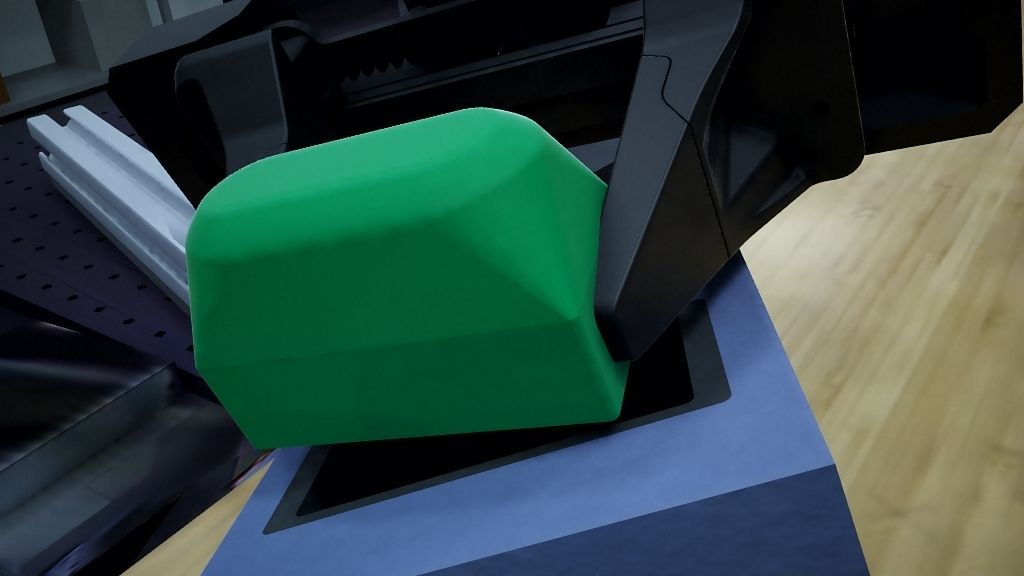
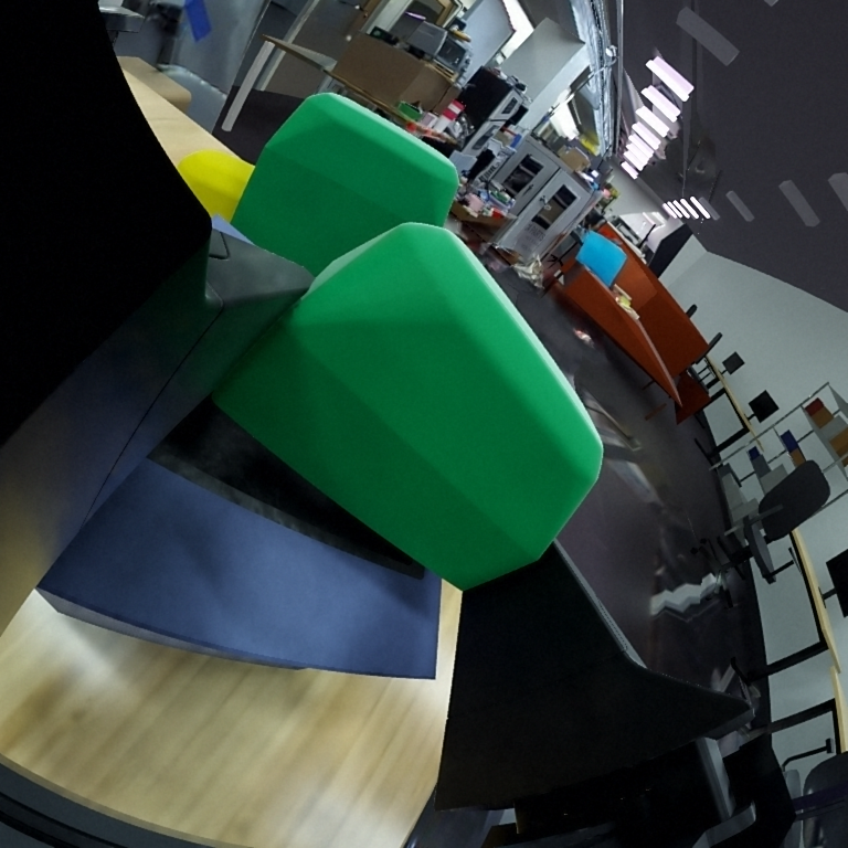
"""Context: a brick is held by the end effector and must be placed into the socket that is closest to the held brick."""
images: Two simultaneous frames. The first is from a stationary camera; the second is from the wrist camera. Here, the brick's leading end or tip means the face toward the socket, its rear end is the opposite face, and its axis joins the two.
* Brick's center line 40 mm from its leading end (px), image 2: [538, 347]
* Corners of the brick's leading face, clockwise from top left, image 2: [276, 317], [460, 490], [463, 593], [207, 398]
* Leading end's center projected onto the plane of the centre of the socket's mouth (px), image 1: [469, 412]
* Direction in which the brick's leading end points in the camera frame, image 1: [0.35, 0.78, 0.52]
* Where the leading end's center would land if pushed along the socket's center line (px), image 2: [338, 468]
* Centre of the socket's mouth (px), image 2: [322, 451]
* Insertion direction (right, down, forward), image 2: [-0.79, 0.30, 0.53]
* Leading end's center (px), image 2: [367, 458]
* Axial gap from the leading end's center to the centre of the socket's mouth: 9 mm
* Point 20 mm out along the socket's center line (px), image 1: [448, 304]
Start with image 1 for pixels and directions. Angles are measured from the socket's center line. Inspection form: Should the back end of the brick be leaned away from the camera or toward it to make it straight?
The back end should be leaned 14° away from the camera.
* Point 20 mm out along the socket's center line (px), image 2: [392, 423]
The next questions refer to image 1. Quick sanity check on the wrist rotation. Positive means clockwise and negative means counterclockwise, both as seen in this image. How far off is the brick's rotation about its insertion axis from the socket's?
14°
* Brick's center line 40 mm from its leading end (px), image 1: [340, 161]
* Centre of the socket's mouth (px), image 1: [495, 409]
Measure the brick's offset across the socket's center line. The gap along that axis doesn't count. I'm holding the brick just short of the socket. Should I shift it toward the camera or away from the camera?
I should shift it toward the camera.
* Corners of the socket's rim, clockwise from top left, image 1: [348, 415], [677, 311], [695, 401], [293, 518]
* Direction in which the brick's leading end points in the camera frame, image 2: [-0.76, 0.50, 0.41]
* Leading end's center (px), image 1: [448, 366]
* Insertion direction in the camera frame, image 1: [0.37, 0.88, 0.31]
